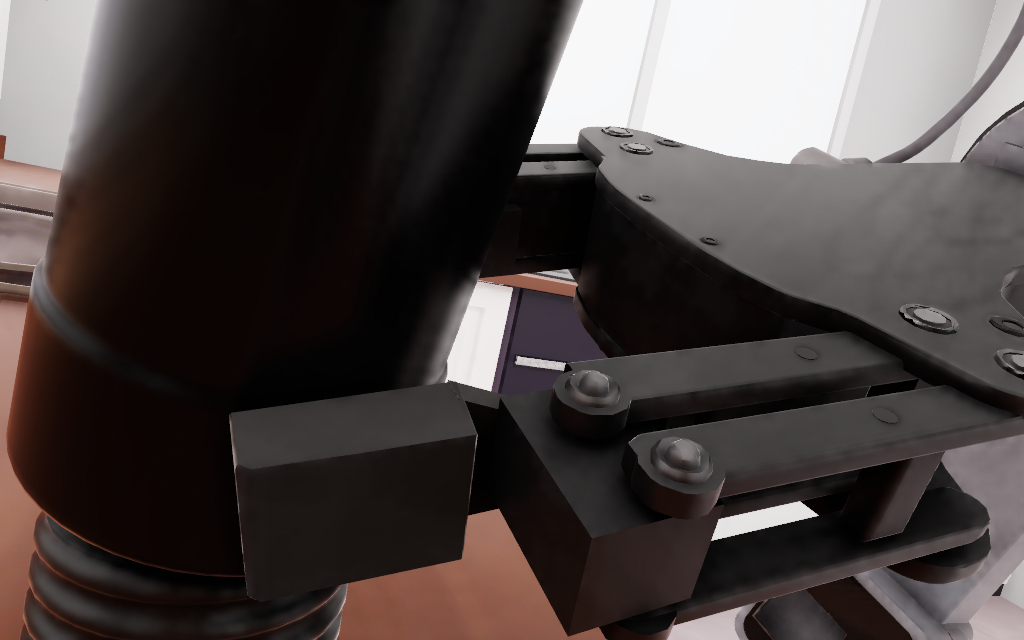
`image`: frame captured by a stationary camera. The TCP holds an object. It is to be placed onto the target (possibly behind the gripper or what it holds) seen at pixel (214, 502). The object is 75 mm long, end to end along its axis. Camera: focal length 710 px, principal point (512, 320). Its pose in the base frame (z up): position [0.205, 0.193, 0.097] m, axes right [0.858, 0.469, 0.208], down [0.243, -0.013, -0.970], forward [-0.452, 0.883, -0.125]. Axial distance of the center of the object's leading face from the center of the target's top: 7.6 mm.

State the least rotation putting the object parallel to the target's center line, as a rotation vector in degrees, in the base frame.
[-6, -15, 0]

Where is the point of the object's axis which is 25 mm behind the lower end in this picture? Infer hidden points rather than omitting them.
(280, 255)

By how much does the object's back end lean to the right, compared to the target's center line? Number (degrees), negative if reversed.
5

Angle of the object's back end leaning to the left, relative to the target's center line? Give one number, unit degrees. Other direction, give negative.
-5

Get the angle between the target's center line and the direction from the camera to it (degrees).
66

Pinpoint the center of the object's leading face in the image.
(225, 443)

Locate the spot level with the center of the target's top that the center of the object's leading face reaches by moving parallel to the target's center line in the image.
(215, 502)

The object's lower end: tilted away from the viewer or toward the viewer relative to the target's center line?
away

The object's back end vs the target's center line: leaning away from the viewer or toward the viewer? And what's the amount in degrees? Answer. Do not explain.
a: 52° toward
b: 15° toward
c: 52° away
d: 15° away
b

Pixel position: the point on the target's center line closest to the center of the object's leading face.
(224, 443)

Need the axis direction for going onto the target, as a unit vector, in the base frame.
[0.00, 0.00, -1.00]

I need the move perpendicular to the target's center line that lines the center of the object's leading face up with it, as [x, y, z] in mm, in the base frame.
[-0.1, -0.1, 0.0]

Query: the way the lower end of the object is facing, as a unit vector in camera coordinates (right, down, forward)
[-0.37, 0.87, 0.33]

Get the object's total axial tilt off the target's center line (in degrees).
16
